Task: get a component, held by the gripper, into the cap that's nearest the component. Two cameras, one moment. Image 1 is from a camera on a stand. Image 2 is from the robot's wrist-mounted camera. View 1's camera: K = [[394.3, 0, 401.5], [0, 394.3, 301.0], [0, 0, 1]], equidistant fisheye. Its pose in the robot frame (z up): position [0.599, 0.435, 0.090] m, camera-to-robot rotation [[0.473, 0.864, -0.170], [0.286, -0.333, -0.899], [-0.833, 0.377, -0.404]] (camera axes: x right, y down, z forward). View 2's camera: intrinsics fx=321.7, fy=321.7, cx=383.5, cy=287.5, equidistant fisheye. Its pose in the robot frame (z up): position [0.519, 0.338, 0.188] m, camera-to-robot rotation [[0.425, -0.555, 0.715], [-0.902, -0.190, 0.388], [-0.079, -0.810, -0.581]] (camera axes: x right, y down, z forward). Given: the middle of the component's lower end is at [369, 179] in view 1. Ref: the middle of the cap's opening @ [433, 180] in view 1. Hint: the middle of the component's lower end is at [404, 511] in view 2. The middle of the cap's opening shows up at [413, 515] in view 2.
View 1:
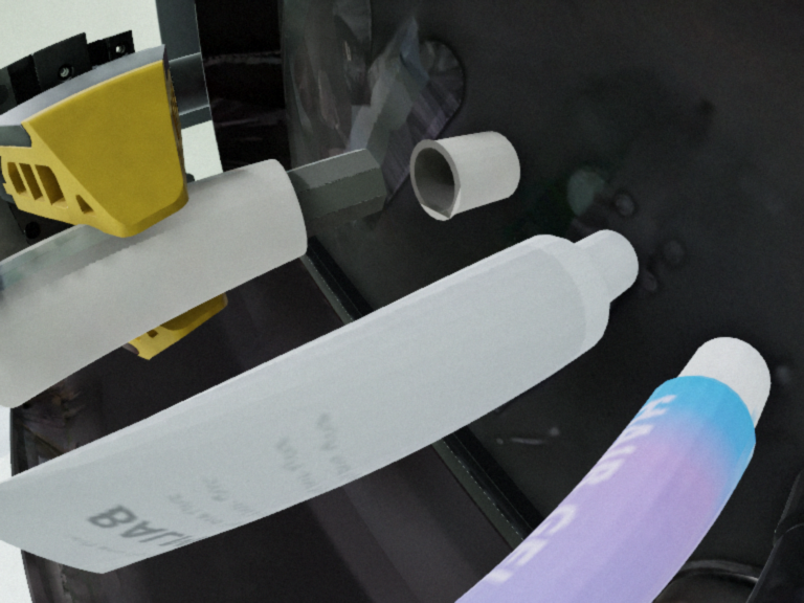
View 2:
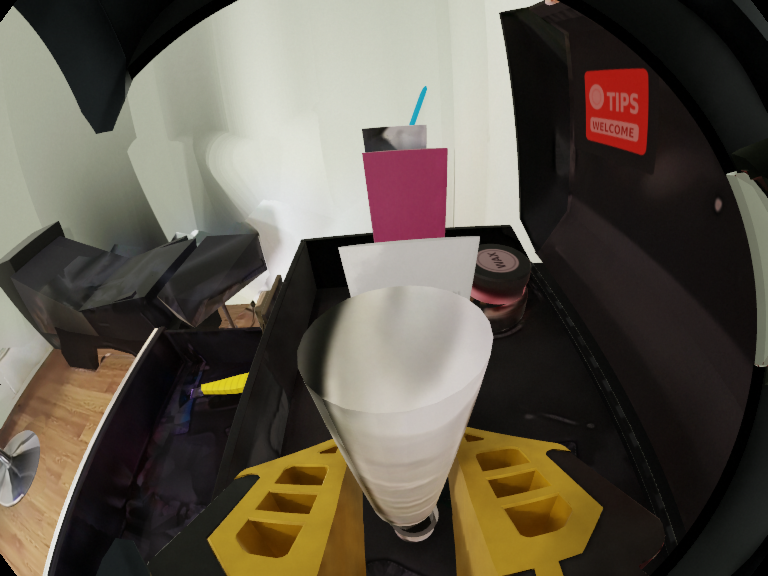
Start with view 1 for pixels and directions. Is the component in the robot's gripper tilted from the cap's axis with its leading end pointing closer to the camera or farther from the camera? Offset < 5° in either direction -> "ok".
ok
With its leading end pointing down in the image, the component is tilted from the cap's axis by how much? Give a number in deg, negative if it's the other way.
-1
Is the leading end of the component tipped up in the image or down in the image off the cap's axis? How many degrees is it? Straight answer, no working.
up, 1°
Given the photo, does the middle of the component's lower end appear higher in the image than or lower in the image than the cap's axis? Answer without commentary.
higher
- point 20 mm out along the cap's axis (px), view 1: [371, 198]
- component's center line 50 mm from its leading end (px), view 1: [176, 249]
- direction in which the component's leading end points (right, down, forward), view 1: [0.83, -0.39, 0.39]
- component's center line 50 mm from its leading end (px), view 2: [402, 470]
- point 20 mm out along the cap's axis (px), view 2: [413, 504]
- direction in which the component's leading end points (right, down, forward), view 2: [0.06, 0.81, 0.58]
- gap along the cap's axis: 19 mm
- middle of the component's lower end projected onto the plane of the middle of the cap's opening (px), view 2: [405, 520]
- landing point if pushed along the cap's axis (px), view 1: [429, 163]
